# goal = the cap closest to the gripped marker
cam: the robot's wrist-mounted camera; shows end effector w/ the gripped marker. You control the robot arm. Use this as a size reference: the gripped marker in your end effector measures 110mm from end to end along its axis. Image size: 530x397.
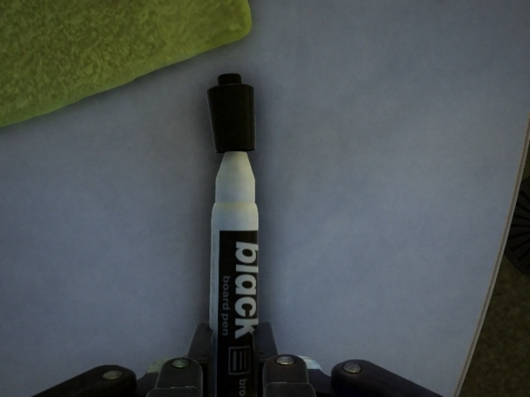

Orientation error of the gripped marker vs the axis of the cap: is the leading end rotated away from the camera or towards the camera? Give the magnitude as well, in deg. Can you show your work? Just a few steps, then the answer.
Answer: If it were straight, the gripped marker would be seen about 86° from end-on
It's seen about 82° from end-on
Its back end leans 86 - 82 = 4° towards the camera, so its leading end points away from the camera
Final answer: Away, 4°
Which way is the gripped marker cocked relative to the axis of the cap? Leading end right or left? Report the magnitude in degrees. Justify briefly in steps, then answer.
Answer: Leading end at (235, 152)
50 mm back along its center line: (234, 288)
If it were straight, that would be at (246, 286)
The difference has a component of 12.7 px left
At about 2.71 px/mm, that's 12.7 / 2.71 = 4.7 mm
Its back end leans asin(4.7 / 50) = 5° that way, so its leading end points right
Final answer: Right, 5°
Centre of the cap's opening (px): (235, 150)
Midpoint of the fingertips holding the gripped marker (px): (234, 346)
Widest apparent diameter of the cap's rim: 39 px
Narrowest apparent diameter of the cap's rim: 3 px
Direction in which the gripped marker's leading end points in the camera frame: [0.01, -1.00, 0.04]
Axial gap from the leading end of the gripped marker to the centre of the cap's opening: 1.1 mm
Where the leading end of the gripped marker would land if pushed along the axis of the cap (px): (235, 149)
